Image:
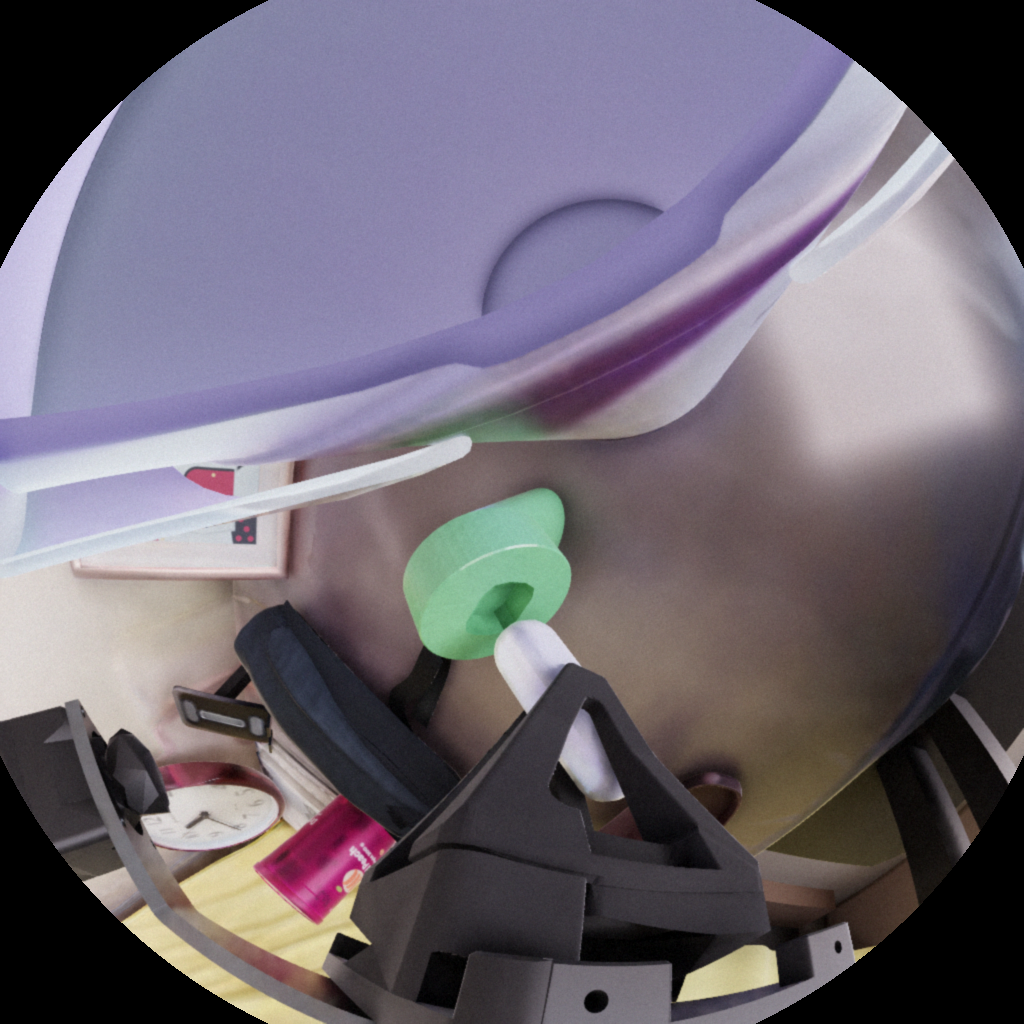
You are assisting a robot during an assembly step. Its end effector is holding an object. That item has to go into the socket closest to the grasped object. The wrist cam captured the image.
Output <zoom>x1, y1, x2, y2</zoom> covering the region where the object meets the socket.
<zoom>410, 510, 750, 850</zoom>
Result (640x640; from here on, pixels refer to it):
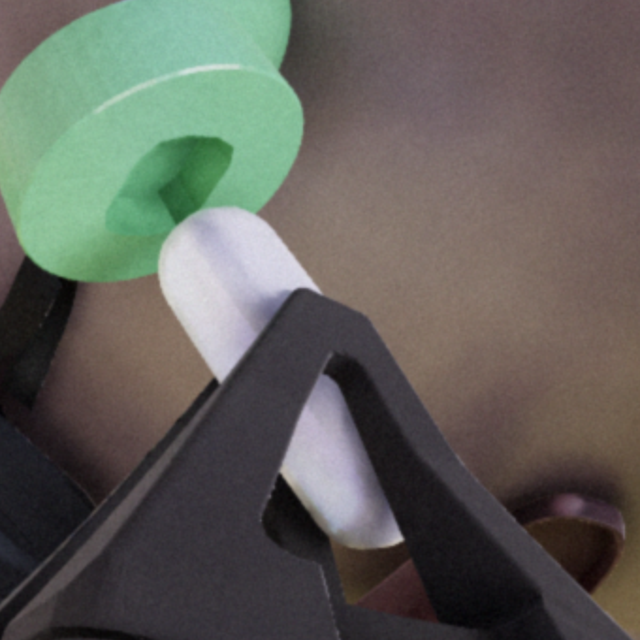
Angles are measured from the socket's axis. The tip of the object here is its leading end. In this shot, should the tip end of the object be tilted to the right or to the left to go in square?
It should be tilted to the right.
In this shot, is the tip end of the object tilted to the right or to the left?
It's tilted to the left.
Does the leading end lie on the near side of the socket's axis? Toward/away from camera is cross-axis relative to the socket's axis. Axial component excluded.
No
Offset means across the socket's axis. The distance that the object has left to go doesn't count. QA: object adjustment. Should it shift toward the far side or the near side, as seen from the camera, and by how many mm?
Near side, 2.3 mm
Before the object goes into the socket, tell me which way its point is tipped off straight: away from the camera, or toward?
Toward
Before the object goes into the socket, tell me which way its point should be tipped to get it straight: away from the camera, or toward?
Away
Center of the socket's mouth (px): (169, 188)
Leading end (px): (191, 224)
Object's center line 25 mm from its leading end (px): (263, 327)
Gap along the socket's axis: 0.81 cm
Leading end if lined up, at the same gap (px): (187, 219)
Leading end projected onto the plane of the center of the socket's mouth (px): (173, 193)
